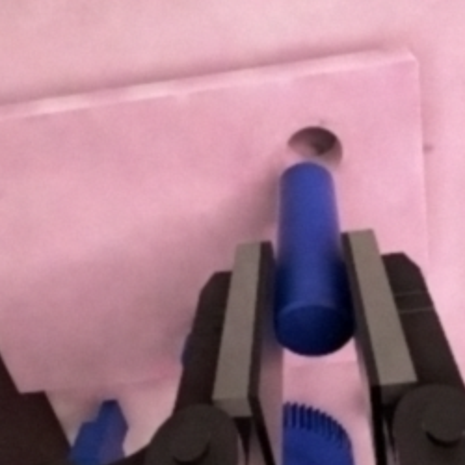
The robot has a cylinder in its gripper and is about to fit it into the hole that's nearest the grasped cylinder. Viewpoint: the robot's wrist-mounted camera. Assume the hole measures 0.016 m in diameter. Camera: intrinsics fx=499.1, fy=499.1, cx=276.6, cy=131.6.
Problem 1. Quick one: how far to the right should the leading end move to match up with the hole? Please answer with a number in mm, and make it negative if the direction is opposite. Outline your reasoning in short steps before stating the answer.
Leading end at [306, 184], hole at [313, 153]
Gap along the axis ≈ 7.4 mm
Pushed straight in, it lands at [305, 172]
Its miss has a component of 9.3 px to the left
Scale that way ≈ 3.53 px/mm
Offset = 9.3 / 3.53 = 2.6 mm
Answer: 2.6
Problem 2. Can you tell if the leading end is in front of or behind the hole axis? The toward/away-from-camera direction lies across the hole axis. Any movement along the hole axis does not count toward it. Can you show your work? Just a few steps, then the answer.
Leading end at [306, 184], hole at [313, 153]
Gap along the axis ≈ 7.4 mm
Pushed straight in, it lands at [305, 172]
Its miss has a component of 17.8 px away from the viewer
Scale that way ≈ 3.15 px/mm
Offset = 17.8 / 3.15 = 5.7 mm
Answer: Behind
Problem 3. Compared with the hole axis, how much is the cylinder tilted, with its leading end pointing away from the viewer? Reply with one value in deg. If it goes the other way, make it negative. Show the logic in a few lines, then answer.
If it were straight, the cylinder would be seen about 29° from end-on
It's seen about 34° from end-on
Its tail end leans 34 - 29 = 5° away from the viewer, so its leading end points toward the viewer
Answer: -5
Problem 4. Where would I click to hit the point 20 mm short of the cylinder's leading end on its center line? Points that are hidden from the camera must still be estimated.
[308, 232]
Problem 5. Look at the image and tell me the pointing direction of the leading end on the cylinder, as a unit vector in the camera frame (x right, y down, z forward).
[0.02, -0.47, 0.88]
